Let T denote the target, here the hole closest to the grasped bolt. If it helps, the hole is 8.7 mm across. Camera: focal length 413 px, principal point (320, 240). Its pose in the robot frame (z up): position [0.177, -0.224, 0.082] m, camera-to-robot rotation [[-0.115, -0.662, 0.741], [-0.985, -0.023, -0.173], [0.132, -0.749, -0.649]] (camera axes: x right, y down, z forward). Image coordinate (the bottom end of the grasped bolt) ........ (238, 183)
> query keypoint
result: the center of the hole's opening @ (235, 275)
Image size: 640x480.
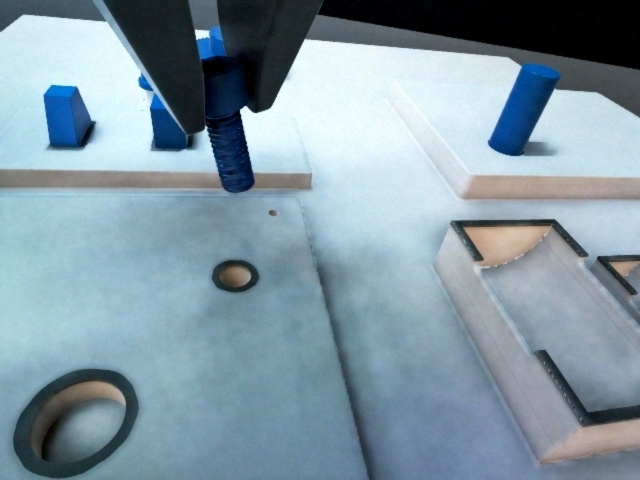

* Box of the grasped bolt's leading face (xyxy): [222, 174, 254, 193]
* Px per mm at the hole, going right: 3.6
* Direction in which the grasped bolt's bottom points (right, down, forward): [0.06, 0.74, 0.66]
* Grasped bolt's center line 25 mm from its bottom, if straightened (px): (238, 80)
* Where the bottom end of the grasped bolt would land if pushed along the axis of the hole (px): (238, 268)
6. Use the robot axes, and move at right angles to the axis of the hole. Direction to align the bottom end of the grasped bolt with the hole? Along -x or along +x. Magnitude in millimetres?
-x, 2.8 mm
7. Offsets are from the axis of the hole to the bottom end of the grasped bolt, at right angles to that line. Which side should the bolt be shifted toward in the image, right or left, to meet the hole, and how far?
Left, 0.7 mm
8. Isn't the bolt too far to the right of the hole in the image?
Yes
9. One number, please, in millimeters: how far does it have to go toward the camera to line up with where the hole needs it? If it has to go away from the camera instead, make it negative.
+2.7 mm
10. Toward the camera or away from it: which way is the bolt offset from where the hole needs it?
Away
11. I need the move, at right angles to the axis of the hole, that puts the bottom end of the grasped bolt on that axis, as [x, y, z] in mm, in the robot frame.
[-2.8, 0.7, 0.0]
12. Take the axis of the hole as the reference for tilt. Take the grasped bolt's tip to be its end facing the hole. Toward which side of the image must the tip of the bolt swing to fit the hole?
Left
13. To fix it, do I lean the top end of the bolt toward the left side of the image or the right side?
Right side
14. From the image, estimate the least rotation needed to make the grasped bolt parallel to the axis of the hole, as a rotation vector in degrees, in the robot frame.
[11, 0, 0]
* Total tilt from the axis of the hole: 11 degrees
